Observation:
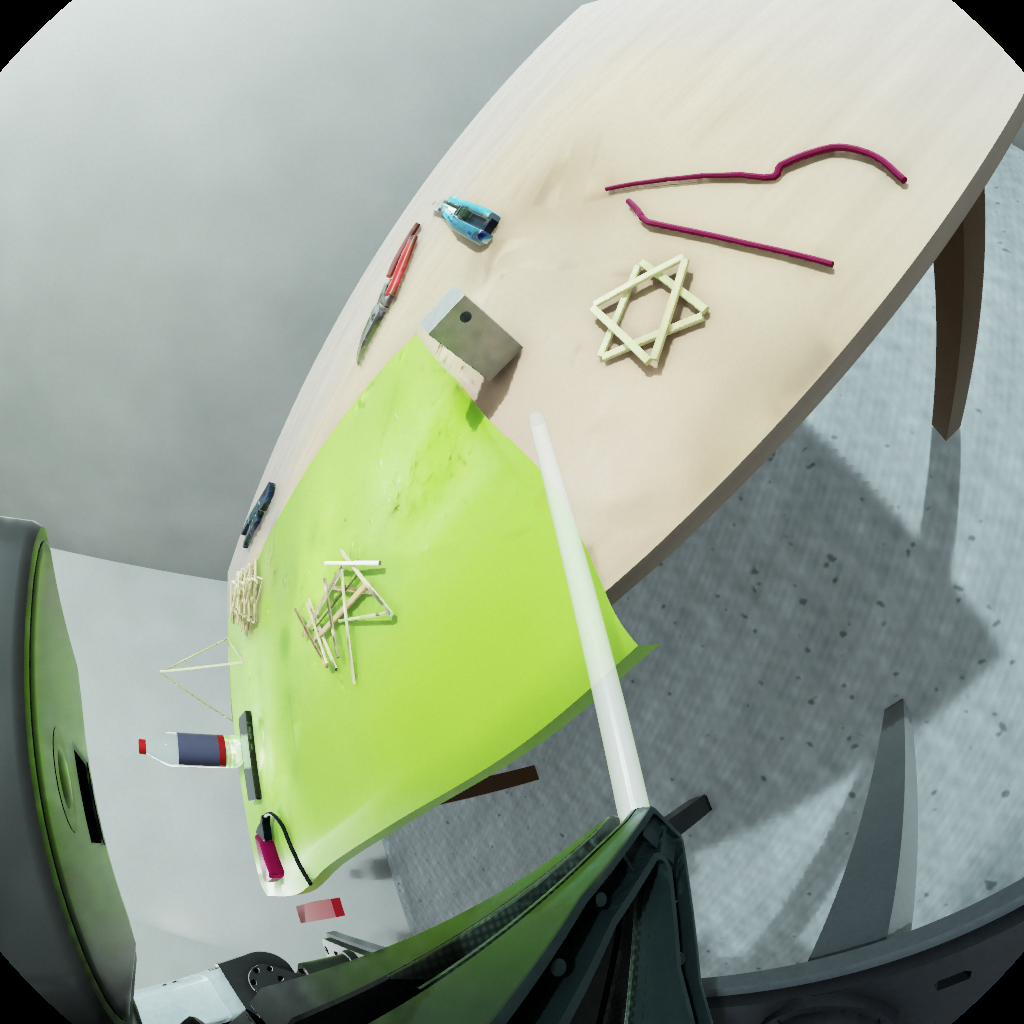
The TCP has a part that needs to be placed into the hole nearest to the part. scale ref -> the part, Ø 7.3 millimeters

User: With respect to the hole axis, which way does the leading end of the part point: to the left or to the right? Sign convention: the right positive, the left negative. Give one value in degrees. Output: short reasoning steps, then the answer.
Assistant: Leading end at x=536, y=419
50 mm back along its center line: x=558, y=498
If it were straight, that would be at x=595, y=497
The difference has a component of 36.7 px to the left
At about 2.62 px/mm, that's 36.7 / 2.62 = 14.0 mm
Its tail end leans asin(14.0 / 50) = 16° that way, so its leading end points to the right
Answer: 16
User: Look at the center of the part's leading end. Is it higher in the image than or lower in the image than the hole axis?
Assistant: higher
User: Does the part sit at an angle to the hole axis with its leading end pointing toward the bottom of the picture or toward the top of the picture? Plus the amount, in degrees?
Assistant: down, 4°
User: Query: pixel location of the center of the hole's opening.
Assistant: x=465, y=317
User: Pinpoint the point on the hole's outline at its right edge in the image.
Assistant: x=471, y=315
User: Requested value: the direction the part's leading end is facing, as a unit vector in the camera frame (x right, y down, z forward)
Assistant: [-0.11, -0.69, 0.71]
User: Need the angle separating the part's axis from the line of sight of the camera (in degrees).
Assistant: 34°
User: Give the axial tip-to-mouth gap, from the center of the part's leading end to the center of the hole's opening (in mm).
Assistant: 127.5 mm
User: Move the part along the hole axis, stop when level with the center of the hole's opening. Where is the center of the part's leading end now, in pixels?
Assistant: x=450, y=311
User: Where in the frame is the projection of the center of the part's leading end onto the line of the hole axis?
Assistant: x=555, y=425
